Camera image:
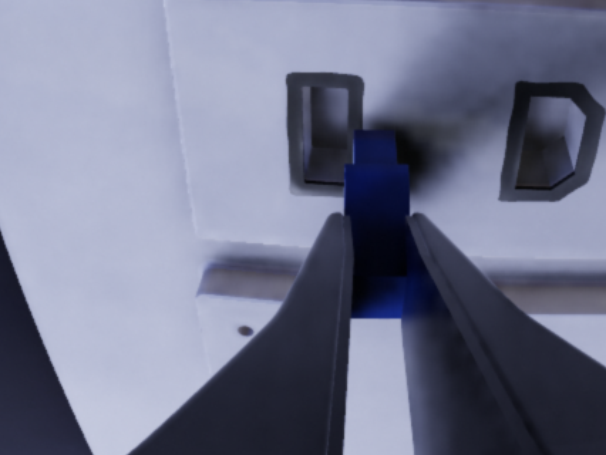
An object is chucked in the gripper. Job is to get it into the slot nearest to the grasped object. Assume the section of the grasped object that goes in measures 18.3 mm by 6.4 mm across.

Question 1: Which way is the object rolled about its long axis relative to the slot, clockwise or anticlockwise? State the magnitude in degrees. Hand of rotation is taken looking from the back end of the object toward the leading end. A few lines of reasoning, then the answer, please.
Across its leading end, its midline runs from (352, 173) to (391, 173)
Matched to the slot, that would run from (352, 173) to (391, 173)
So it's rolled about 0°
So: 0 degrees
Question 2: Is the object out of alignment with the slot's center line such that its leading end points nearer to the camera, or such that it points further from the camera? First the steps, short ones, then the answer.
If it were straight, the object would be seen about 38° from end-on
It's seen about 42° from end-on
Its back end leans 42 - 38 = 4° further from the camera, so its leading end points nearer to the camera
So: nearer
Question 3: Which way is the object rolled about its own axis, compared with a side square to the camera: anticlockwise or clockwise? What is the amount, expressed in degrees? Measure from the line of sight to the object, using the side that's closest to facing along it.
4 degrees clockwise
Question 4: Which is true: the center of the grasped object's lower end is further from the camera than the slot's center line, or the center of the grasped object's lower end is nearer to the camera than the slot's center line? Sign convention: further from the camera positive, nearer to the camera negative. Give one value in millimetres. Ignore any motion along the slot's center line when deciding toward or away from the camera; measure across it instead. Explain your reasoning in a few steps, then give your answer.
Leading end at (372, 173), slot at (324, 138)
Gap along the axis ≈ 1.1 mm
Pushed straight in, it lands at (372, 169)
Its miss has a component of 24.0 px further from the camera
Scale that way ≈ 4.9 px/mm
Offset = 24.0 / 4.9 = 4.9 mm
So: 4.9
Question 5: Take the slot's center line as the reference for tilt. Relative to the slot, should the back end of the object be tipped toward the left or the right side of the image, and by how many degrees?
Toward the left side, 5 degrees
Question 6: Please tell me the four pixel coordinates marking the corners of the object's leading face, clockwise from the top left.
(353, 129), (394, 130), (388, 212), (351, 212)
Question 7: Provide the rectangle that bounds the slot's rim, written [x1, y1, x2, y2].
[300, 85, 349, 186]
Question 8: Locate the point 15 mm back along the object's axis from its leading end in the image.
(374, 240)
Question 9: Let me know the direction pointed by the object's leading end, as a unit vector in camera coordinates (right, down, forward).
[0.03, -0.56, 0.83]
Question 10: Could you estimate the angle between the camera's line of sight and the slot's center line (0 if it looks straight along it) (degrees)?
35
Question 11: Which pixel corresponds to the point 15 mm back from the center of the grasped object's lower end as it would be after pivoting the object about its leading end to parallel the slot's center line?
(366, 234)
